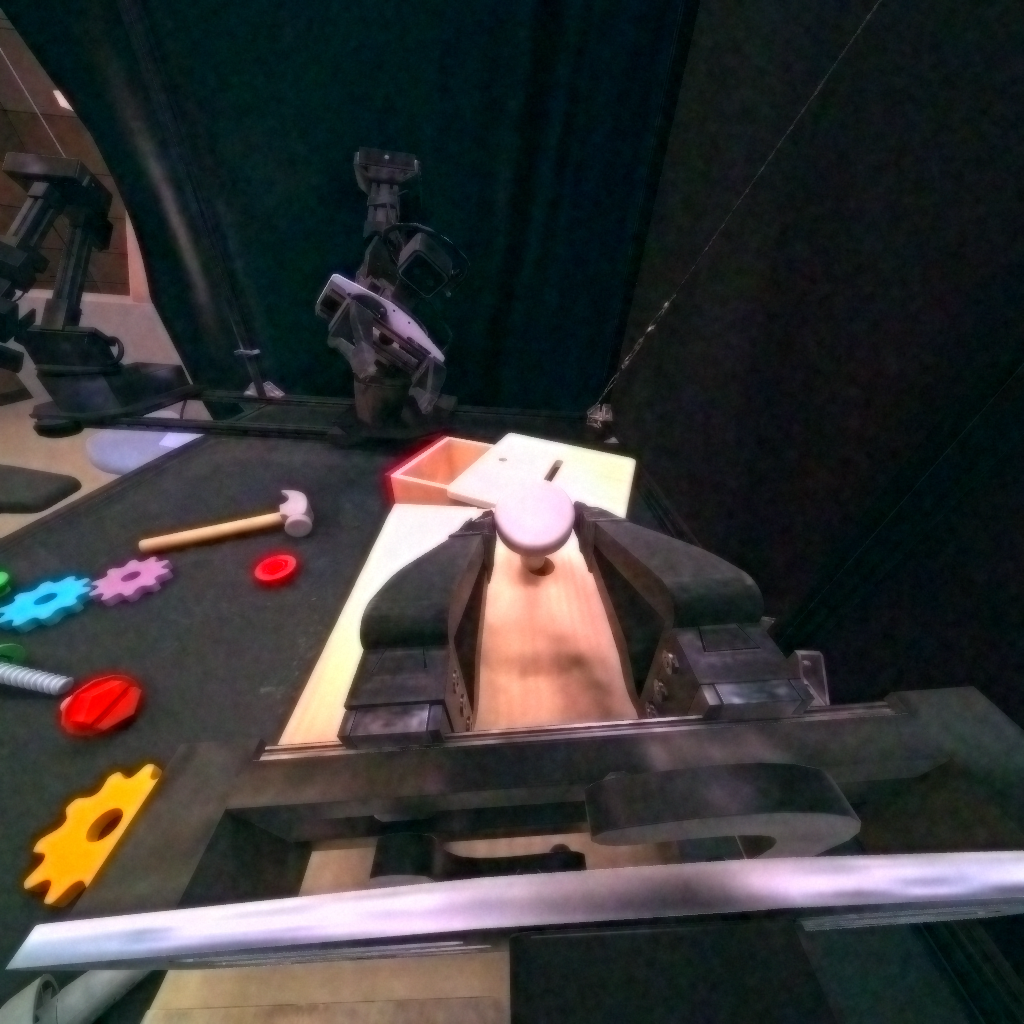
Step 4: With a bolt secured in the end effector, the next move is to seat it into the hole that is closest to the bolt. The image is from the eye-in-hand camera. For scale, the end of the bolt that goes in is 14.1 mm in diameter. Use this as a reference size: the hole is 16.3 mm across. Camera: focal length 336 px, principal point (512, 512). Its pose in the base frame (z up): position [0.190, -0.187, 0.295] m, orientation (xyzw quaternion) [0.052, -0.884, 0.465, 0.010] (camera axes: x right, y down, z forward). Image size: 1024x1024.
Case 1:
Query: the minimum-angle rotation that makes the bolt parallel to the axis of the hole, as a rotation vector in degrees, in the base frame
[27, -4, 0]
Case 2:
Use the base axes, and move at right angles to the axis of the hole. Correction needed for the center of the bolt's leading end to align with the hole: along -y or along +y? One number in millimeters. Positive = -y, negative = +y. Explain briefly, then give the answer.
Move right ≈ 5.0 mm, along [-1.00, 0.08, 0.00]
Move to the far side ≈ 0.6 mm, along [-0.08, -1.00, 0.00]
y: 5.0 × 0.08 + 0.6 × -1.0 = -0.2 mm
Final answer: 0.2
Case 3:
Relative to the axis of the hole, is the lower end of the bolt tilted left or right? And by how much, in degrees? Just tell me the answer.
Right, 1 degree
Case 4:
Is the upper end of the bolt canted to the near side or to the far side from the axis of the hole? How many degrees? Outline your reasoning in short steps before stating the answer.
If it were straight, the bolt would be seen about 48° from end-on
It's seen about 21° from end-on
Its upper end leans 48 - 21 = 27° to the near side, so its lower end points to the far side
Final answer: Near side, 27 degrees
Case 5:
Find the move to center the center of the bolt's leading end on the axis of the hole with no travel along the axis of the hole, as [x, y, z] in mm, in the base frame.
[-5.0, -0.2, 0.0]
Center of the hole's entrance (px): (540, 565)
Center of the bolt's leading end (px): (532, 558)
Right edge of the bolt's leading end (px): (544, 560)
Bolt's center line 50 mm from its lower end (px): (534, 516)
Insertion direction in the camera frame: [-0.07, 0.82, 0.57]
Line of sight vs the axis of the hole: 47 degrees
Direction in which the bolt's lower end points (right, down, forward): [0.04, 0.48, 0.88]
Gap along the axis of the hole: 4.6 mm
